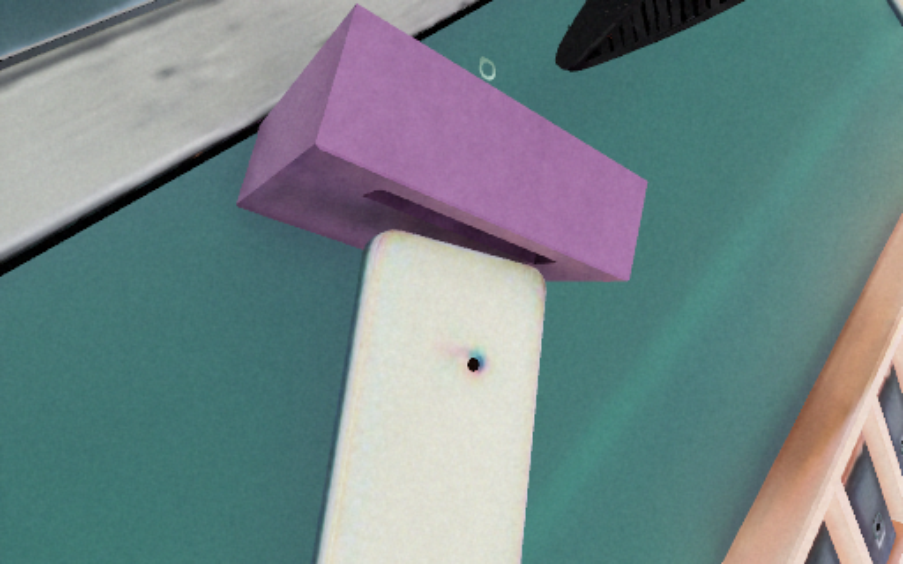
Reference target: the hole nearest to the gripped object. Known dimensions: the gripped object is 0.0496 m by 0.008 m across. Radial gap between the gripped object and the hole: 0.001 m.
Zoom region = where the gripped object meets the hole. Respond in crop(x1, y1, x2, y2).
crop(160, 54, 670, 564)
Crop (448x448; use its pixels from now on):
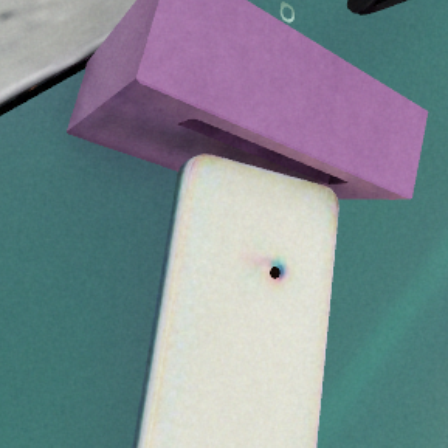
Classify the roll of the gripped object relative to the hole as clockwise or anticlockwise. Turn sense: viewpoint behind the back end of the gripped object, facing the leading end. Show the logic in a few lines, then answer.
Across its leading end, its midline runs from [193, 152] to [329, 189]
Matched to the hole, that would run from [196, 151] to [326, 189]
So it's rolled about 4° anticlockwise
Answer: Anticlockwise
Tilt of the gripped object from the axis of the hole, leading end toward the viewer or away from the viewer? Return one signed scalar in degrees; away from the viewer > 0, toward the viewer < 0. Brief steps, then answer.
If it were straight, the gripped object would be seen about 78° from end-on
It's seen about 76° from end-on
Its back end leans 78 - 76 = 2° toward the viewer, so its leading end points away from the viewer
Answer: 2
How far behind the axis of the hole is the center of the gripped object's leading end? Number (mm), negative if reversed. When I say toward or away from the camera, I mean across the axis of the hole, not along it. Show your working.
Leading end at [267, 172], hole at [270, 155]
Gap along the axis ≈ 2.9 mm
Pushed straight in, it lands at [269, 162]
Its miss has a component of 6.7 px away from the viewer
Scale that way ≈ 0.87 px/mm
Offset = 6.7 / 0.87 = 7.7 mm
Answer: 7.7
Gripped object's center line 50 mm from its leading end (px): [244, 354]
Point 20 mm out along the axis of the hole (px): [253, 228]
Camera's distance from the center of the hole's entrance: 11.9 cm
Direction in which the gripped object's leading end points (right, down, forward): [0.13, -0.97, 0.18]
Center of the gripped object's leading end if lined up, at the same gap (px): [268, 166]
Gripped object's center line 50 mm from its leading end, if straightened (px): [225, 349]
